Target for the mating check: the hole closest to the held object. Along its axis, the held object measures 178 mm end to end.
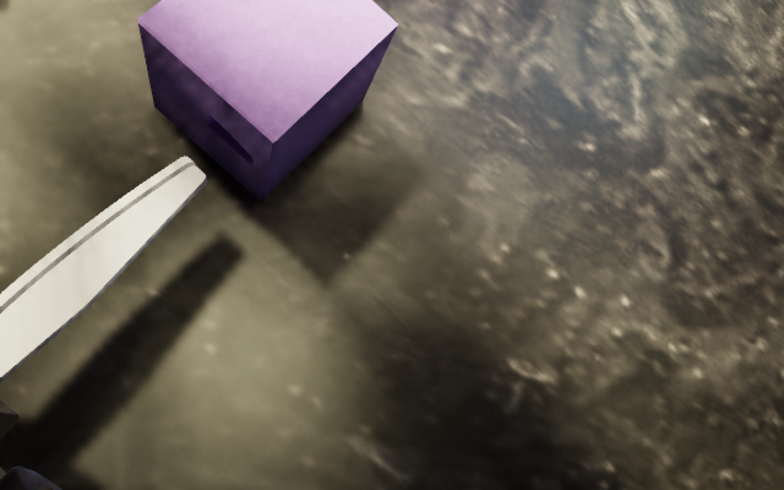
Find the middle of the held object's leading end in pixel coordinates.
(196,167)
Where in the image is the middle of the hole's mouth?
(230,139)
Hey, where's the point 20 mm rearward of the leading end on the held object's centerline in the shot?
(122,230)
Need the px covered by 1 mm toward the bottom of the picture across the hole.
4.8
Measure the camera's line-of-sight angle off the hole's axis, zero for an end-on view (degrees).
72
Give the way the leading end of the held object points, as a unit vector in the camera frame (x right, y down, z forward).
[0.61, -0.68, 0.41]
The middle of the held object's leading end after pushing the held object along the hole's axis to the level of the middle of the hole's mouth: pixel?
(228,138)
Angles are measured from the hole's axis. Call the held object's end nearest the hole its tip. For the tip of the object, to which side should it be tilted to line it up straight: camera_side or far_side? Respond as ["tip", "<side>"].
["tip", "camera_side"]
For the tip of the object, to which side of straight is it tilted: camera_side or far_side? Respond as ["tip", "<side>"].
["tip", "far_side"]
